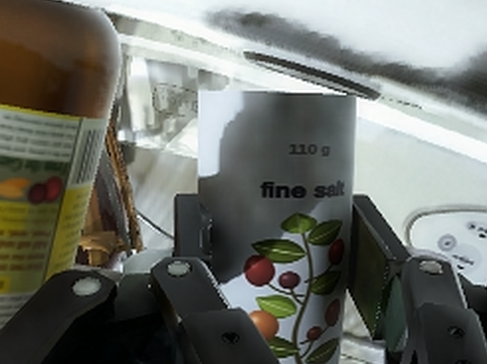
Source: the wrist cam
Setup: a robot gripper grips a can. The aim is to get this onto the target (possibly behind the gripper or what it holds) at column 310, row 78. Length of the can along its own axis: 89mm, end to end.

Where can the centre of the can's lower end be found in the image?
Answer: [277, 91]
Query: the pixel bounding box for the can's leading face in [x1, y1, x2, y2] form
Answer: [197, 90, 357, 94]
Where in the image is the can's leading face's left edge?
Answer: [198, 90]
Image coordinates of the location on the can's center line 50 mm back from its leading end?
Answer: [271, 281]
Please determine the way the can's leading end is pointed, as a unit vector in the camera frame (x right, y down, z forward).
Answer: [-0.01, -0.96, -0.28]
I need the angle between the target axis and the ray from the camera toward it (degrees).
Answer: 86.6°
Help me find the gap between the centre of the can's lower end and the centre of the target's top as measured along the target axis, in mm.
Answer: 7 mm
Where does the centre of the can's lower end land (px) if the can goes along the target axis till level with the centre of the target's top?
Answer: [284, 66]
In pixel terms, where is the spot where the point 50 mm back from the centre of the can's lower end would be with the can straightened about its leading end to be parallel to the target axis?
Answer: [221, 273]
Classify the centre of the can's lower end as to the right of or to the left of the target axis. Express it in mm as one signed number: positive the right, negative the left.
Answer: -7
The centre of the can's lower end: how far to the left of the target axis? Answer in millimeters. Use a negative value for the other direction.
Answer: +7
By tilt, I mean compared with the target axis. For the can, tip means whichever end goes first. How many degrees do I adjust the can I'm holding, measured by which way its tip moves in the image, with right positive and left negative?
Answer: 15.6°
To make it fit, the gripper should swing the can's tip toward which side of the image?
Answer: Right
